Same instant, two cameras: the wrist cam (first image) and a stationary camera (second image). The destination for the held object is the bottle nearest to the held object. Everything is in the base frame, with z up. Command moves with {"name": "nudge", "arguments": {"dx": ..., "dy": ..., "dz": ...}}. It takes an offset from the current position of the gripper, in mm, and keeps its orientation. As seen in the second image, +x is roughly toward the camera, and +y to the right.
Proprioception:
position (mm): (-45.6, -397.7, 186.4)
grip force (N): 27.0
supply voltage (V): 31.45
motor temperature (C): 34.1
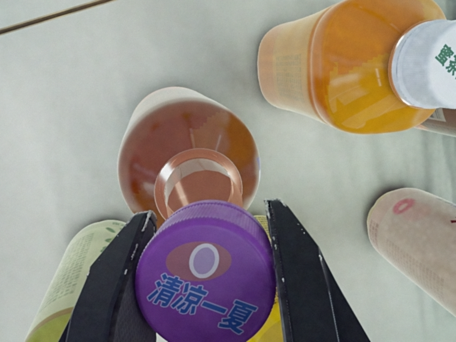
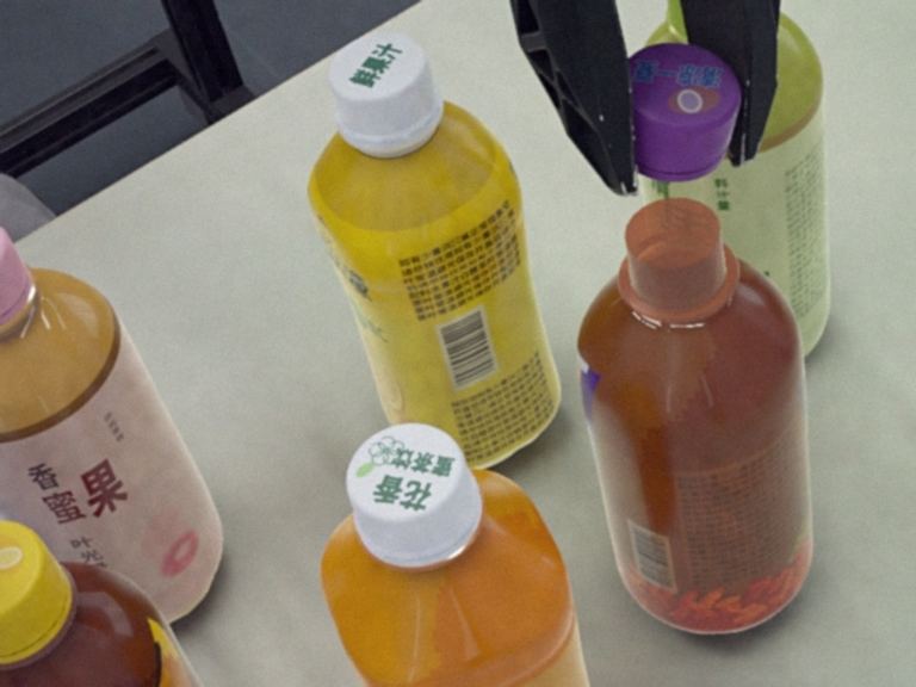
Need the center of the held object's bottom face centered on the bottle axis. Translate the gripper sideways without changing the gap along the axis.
{"name": "nudge", "arguments": {"dx": 3.2, "dy": -1.2, "dz": 0.0}}
